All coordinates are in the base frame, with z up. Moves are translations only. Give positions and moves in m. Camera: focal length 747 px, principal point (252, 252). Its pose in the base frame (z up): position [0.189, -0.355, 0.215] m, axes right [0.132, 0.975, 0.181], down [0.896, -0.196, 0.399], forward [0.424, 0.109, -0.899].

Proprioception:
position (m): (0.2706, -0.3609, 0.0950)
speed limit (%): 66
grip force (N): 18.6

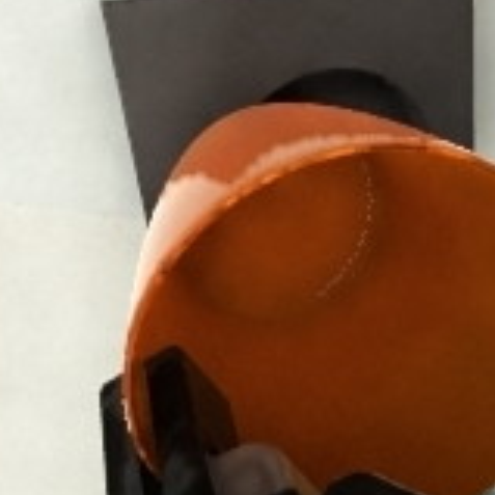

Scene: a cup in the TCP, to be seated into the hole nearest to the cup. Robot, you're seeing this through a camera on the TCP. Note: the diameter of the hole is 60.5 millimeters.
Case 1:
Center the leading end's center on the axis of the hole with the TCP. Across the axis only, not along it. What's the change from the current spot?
(0.0023, 0.0209, 0.0000)
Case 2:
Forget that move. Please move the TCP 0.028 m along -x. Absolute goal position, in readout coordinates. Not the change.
(0.2426, -0.3609, 0.0950)
